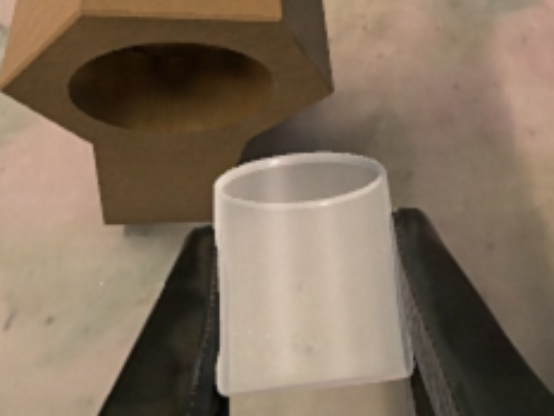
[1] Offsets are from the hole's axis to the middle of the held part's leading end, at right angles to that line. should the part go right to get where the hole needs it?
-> no
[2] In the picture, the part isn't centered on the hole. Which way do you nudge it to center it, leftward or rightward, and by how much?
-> Leftward, 19 mm
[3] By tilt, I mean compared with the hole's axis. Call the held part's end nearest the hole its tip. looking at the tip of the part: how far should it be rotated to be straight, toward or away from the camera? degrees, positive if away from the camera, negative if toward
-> +2.1°
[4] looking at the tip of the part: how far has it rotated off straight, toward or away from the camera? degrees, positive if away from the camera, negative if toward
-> -2.1°
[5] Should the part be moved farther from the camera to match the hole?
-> No
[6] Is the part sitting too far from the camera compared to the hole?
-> Yes
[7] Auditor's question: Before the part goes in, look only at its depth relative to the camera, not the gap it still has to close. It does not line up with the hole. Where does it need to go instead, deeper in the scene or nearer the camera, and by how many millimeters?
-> Nearer the camera, 4 mm
